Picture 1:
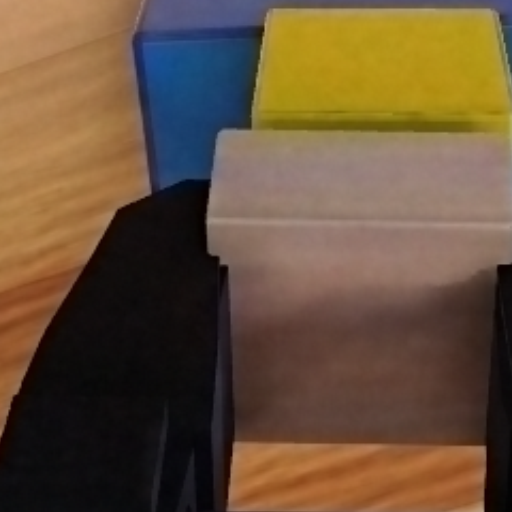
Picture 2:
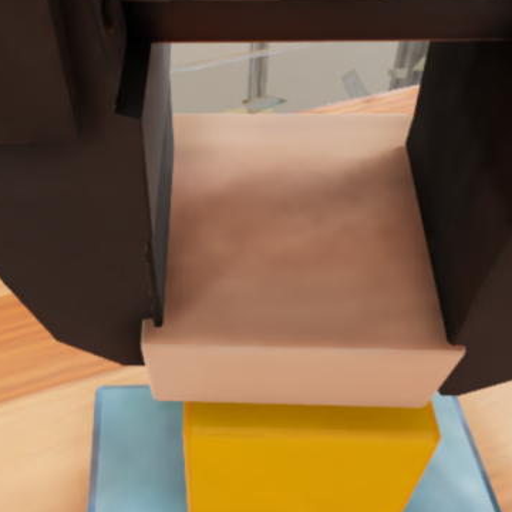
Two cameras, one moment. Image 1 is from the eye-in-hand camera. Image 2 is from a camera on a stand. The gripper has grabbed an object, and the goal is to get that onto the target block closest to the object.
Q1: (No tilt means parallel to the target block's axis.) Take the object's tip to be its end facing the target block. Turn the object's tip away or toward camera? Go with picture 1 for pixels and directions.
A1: away

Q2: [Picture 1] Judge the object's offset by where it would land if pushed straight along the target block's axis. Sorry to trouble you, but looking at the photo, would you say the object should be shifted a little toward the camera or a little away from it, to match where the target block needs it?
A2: away

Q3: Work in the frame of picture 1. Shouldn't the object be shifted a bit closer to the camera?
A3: No

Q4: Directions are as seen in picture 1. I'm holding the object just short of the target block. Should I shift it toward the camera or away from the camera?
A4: I should shift it away from the camera.

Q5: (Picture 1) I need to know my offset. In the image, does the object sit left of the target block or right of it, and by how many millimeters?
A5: Left of it, 2.4 mm

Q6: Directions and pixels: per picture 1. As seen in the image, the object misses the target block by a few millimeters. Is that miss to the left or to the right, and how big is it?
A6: To the left, 2.4 mm

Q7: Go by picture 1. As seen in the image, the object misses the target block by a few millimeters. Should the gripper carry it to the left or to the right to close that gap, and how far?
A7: To the right, 2.4 mm
